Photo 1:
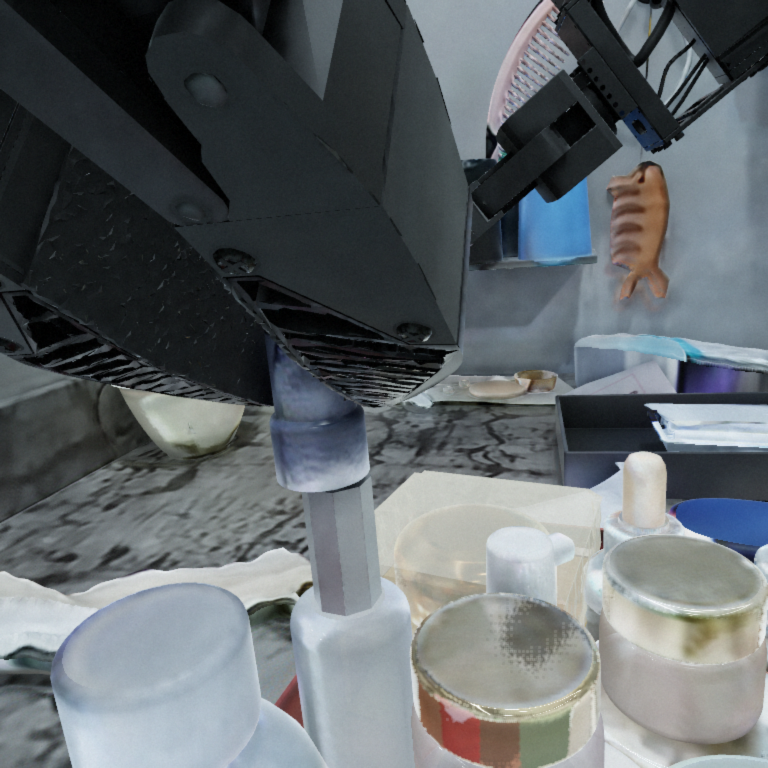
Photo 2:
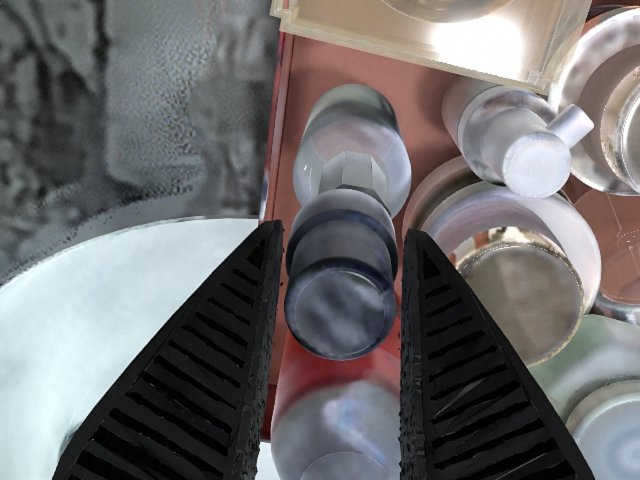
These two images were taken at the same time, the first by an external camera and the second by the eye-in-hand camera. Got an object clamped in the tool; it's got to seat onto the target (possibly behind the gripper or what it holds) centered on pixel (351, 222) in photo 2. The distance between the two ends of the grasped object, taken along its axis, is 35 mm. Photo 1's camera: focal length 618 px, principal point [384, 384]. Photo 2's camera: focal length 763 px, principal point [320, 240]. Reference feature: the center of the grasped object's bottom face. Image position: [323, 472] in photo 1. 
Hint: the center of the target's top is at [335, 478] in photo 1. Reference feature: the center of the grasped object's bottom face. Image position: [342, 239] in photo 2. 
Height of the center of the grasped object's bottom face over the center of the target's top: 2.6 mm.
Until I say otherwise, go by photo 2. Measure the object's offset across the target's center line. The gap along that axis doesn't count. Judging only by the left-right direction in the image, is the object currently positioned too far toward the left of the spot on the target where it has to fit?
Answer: Yes

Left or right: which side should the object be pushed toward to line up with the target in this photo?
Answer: right

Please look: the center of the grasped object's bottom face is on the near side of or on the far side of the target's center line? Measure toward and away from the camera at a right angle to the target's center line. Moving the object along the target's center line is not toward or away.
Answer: far side

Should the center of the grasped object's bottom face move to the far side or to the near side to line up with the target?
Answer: near side

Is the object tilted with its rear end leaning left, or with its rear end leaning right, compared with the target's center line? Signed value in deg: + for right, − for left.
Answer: 0.1
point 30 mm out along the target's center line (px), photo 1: [321, 350]
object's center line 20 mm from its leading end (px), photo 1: [313, 387]
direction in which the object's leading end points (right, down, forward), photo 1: [0.08, 0.96, 0.26]
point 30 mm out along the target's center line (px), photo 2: [350, 277]
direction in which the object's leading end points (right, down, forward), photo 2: [0.04, -0.34, 0.94]
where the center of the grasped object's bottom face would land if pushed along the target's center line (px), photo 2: [342, 234]
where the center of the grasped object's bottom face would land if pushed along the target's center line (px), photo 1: [324, 482]

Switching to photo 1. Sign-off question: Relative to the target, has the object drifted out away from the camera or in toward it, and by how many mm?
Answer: In toward the camera, 2 mm

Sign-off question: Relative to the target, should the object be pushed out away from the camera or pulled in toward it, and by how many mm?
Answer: Out away from the camera, 2 mm

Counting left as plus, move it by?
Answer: -3 mm

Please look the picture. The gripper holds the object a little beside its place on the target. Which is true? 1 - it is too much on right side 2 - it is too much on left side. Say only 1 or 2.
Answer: 2
